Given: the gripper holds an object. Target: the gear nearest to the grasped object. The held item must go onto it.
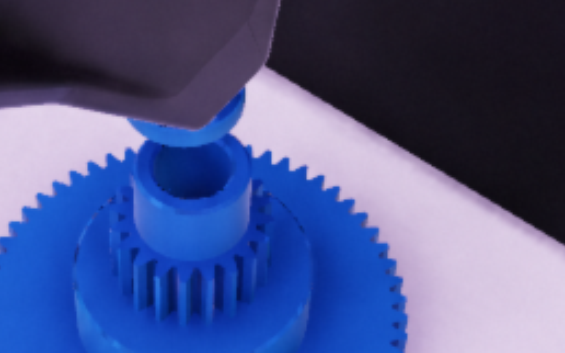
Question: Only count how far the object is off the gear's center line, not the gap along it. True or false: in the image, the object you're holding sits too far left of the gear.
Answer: True

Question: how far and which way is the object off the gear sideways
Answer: 1 mm left

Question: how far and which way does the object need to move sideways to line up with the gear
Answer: 1 mm right

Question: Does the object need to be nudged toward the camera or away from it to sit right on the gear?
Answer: Away from it
